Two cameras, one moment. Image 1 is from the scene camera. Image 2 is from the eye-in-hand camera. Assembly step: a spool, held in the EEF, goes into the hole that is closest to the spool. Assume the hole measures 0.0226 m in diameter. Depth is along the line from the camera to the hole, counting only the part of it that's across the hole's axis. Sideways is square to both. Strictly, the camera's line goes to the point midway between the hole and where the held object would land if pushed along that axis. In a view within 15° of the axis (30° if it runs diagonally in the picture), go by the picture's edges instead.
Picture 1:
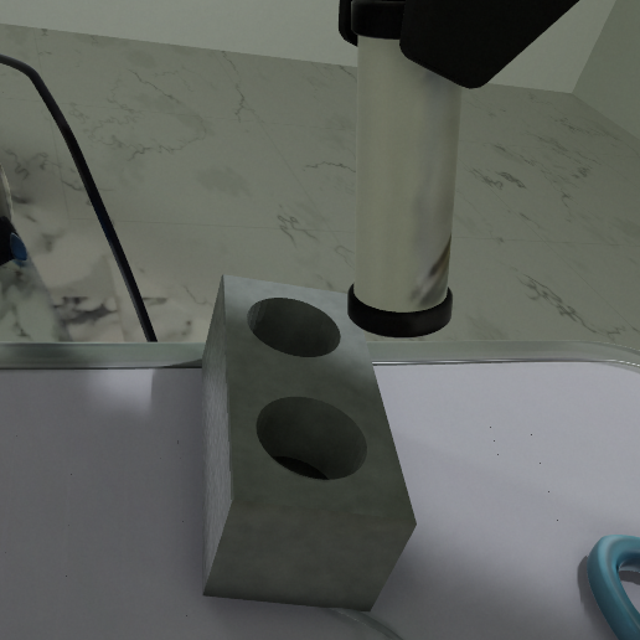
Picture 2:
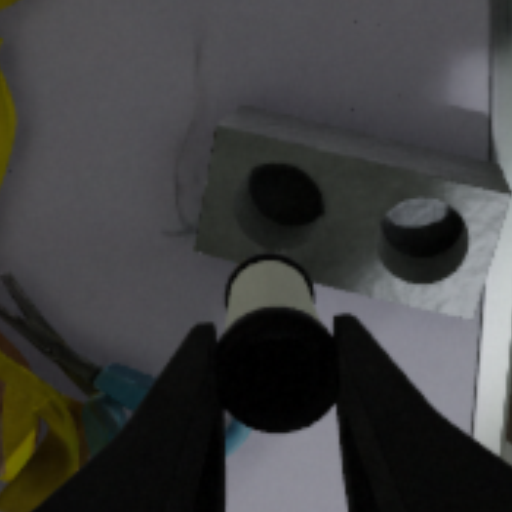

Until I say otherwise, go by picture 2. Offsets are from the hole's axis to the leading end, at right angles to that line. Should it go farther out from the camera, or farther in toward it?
Farther in toward the camera, 7.9 mm.
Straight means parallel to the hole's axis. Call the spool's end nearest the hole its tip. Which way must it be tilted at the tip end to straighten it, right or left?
right
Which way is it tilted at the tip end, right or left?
left
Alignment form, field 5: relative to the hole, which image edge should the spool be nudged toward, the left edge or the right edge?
Left edge
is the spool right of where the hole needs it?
yes
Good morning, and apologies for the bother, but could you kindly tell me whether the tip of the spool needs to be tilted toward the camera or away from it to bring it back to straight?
Toward
